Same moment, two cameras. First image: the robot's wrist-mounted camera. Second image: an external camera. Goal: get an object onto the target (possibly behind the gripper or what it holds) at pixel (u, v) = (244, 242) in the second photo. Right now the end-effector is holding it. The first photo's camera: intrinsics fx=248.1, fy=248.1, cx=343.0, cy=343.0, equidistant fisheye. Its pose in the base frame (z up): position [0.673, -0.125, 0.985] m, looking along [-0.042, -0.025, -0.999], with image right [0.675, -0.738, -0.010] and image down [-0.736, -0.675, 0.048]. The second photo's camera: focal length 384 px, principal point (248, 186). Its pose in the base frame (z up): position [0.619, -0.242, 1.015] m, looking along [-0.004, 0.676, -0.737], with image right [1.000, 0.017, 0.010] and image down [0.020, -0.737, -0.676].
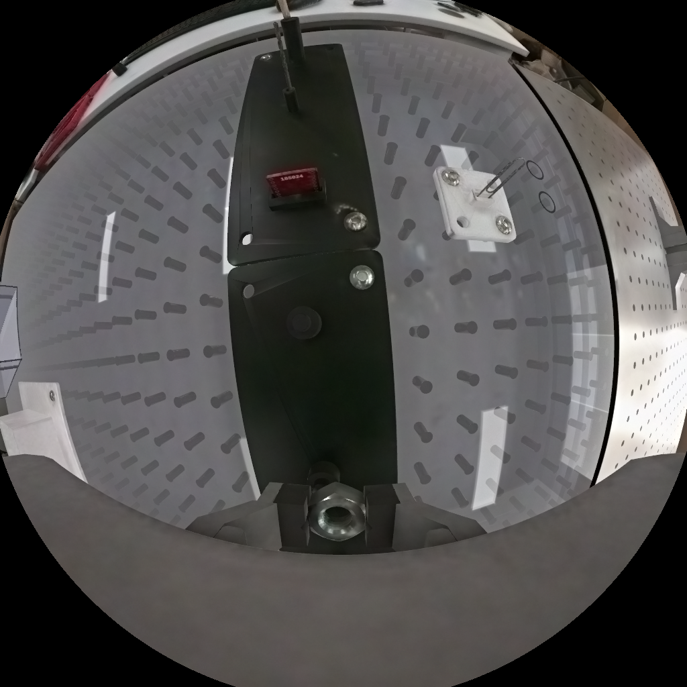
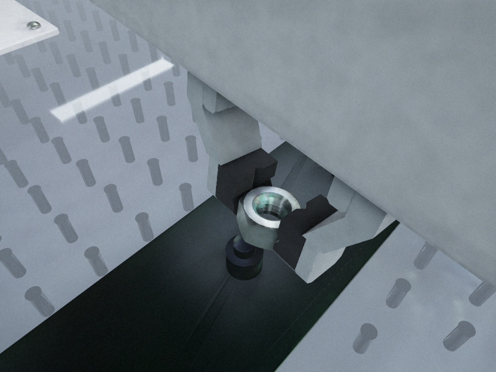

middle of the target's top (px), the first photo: (321, 492)
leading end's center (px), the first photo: (337, 505)
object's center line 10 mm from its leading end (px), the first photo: (337, 520)
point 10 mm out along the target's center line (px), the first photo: (319, 506)
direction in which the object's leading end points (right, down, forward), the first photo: [0.00, 0.09, 1.00]
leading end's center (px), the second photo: (266, 227)
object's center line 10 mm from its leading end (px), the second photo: (271, 206)
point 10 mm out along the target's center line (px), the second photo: (244, 225)
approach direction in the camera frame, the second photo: [-0.01, 0.68, 0.74]
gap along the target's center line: 13.0 mm
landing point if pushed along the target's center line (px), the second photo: (265, 248)
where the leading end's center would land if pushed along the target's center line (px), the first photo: (338, 485)

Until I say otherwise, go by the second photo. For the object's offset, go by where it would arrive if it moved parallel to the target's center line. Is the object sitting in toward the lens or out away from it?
in

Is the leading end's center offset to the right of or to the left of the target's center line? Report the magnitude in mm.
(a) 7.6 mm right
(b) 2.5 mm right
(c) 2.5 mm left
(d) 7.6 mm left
a

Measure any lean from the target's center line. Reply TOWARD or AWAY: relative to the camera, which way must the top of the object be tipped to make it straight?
TOWARD

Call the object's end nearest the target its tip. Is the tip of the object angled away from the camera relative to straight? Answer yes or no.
no

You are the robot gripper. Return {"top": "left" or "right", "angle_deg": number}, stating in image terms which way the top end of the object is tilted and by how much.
{"top": "right", "angle_deg": 6.3}

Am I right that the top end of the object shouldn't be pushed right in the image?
Yes
